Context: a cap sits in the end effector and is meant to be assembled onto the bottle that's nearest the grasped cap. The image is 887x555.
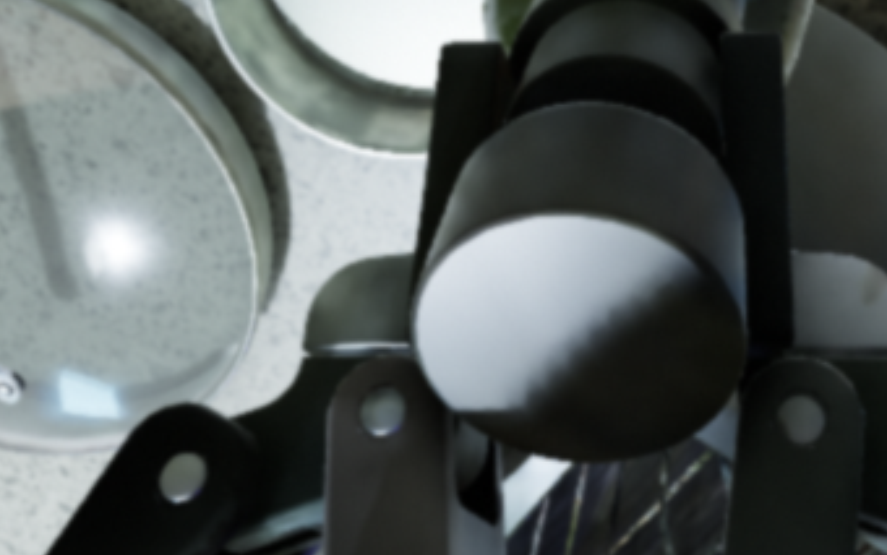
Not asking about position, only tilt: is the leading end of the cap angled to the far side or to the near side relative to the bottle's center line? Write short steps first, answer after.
If it were straight, the cap would be seen about 32° from end-on
It's seen about 37° from end-on
Its rear end leans 37 - 32 = 5° to the far side, so its leading end points to the near side
=> near side
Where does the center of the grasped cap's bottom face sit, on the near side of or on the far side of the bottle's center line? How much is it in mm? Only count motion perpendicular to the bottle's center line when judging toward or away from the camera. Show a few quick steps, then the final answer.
Leading end at x=597, y=221, bottle at x=611, y=159
Gap along the axis ≈ 7.2 mm
Pushed straight on, it lands at x=605, y=186
Its miss has a component of 27.5 px to the far side
Scale that way ≈ 7.93 px/mm
Offset = 27.5 / 7.93 = 3.5 mm
=> far side, 3.5 mm
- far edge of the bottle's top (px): x=591, y=253
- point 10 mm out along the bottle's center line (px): x=601, y=207
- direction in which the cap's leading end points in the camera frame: [0.07, -0.49, 0.87]
